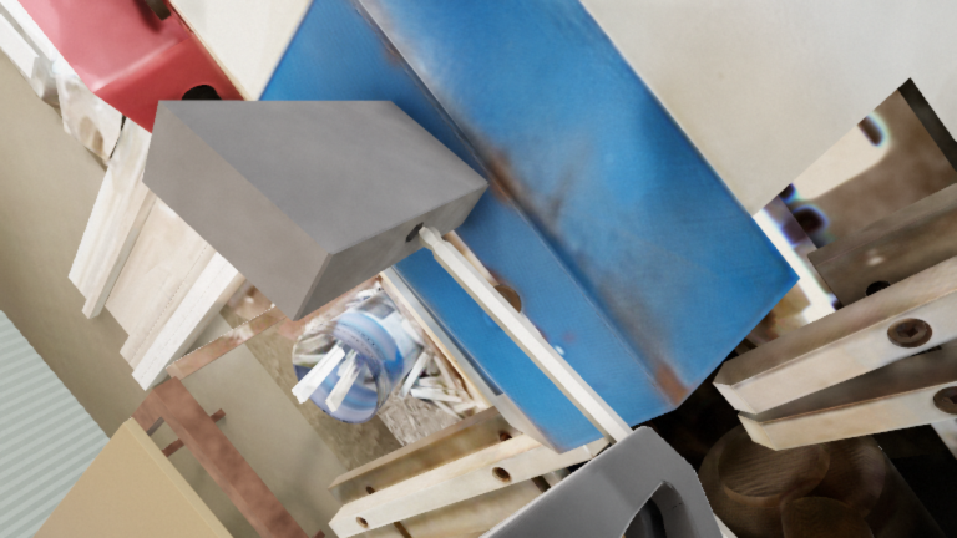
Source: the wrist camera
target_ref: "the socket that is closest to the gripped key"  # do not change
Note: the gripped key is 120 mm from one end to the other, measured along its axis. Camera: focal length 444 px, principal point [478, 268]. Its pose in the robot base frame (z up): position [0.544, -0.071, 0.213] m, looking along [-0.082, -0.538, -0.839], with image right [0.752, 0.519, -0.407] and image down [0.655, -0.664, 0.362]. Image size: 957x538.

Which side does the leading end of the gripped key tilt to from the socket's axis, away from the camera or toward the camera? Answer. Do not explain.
Away
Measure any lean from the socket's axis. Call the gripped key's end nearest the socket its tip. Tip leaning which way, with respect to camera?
Away from the camera.
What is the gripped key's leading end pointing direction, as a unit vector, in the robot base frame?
[-0.99, 0.00, -0.15]
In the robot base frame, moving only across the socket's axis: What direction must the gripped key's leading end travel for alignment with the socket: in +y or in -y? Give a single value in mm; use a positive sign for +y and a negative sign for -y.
0.0
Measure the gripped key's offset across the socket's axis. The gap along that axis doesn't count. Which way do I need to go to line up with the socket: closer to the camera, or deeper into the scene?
Closer to the camera.
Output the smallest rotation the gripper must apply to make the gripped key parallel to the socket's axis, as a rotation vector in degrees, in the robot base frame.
[0, 9, 0]
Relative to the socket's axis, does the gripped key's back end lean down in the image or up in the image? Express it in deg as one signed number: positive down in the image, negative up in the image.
5
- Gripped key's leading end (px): [422, 230]
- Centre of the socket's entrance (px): [414, 232]
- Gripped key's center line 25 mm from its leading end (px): [489, 299]
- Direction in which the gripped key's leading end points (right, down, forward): [-0.68, -0.70, 0.21]
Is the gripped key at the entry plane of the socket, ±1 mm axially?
Yes
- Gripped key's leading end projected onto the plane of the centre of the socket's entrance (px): [421, 228]
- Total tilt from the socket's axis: 9°
